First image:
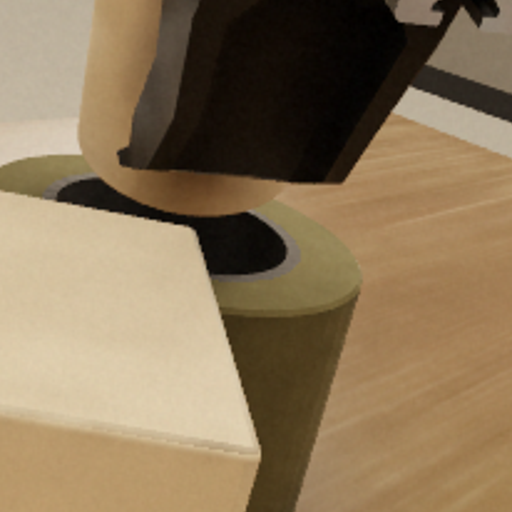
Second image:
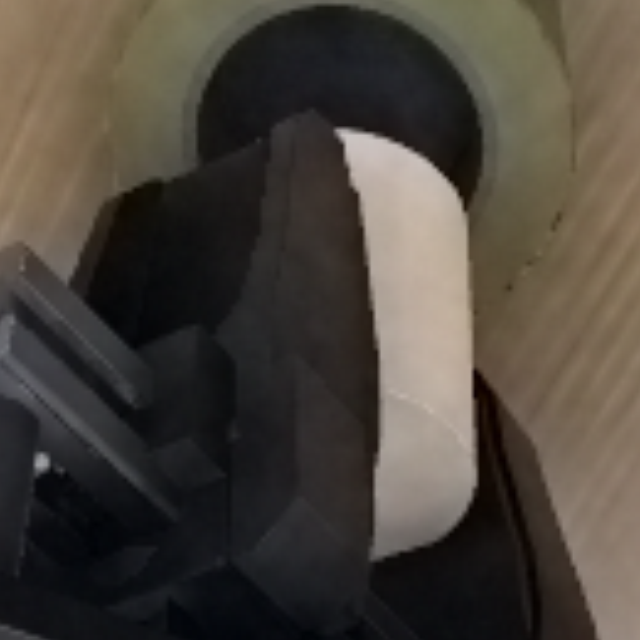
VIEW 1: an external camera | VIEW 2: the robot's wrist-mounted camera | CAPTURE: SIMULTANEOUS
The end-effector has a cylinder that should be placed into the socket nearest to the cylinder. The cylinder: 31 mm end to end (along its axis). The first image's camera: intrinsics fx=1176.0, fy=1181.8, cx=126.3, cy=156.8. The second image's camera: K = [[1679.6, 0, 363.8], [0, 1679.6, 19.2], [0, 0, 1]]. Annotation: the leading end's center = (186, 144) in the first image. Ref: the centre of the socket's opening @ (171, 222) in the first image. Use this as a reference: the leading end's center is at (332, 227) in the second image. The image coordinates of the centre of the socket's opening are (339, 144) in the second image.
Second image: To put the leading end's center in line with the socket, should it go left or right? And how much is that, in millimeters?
Left, 0.9 mm
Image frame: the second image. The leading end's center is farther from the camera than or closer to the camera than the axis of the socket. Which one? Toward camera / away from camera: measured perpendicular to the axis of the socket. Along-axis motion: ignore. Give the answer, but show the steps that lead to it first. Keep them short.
The second image: leading end at (332, 227), socket at (339, 144)
The first image: leading end at (186, 144), socket at (171, 222)
Let g be the gap along the axis, d the offset away from the second image's camera, and s the offset to the right in the second image
s ≈ 0.9 mm
In the second image it looks 8.6 mm out along the axis: 0.42 g + 0.91 d - 0.01 s = 8.6
In the first image it looks 10.0 mm out along the axis: 0.95 g - 0.31 d - 0.11 s = 10.0
Solving: g = 11.9 mm, d = 4.0 mm
Final answer: Farther
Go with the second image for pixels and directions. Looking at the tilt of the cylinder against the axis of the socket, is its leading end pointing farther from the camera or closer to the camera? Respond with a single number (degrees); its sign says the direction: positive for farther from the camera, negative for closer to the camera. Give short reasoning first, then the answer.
Leading end at (332, 227)
10 mm back along its center line: (328, 301)
If it were straight, that would be at (324, 273)
The difference has a component of 29.1 px farther from the camera
At about 8.87 px/mm, that's 29.1 / 8.87 = 3.3 mm
Its tail end leans asin(3.3 / 10) = 19° that way, so its leading end points closer to the camera
Final answer: -19
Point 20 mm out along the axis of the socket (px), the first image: (206, 78)
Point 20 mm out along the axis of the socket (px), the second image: (323, 227)
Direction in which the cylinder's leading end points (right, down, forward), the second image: [0.03, -0.64, 0.77]
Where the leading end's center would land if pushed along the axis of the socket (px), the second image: (341, 178)
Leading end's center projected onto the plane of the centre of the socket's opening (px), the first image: (165, 231)
